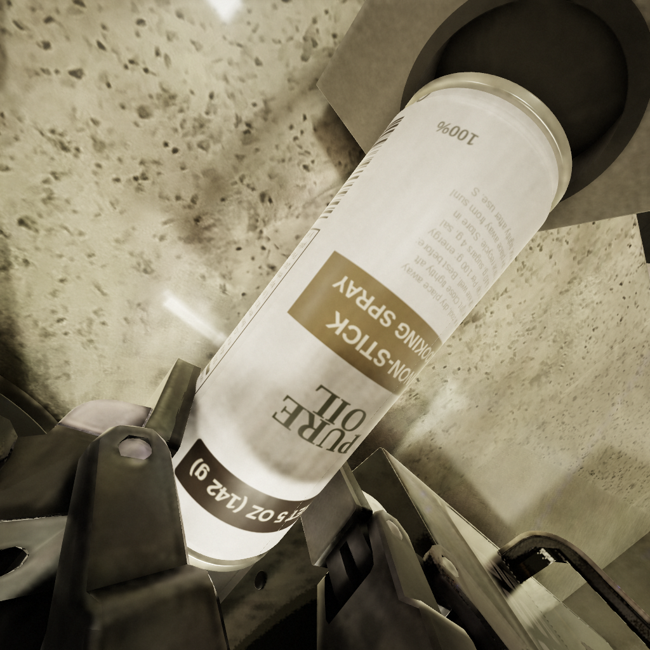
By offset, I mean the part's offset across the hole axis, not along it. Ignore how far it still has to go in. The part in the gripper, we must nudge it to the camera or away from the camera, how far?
To the camera, 3.9 mm.
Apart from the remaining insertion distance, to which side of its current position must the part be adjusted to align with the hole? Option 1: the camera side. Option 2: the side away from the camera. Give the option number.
1
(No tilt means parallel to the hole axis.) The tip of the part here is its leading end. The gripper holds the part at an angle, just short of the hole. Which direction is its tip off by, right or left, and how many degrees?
Right, 5 degrees
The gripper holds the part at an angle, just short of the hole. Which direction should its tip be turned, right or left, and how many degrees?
Left, 5 degrees
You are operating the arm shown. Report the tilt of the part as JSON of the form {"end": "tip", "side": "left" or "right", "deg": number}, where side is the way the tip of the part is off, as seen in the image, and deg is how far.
{"end": "tip", "side": "right", "deg": 5}
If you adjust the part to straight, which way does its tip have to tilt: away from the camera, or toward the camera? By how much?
Away from the camera, 15 degrees
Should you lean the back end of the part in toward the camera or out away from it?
toward
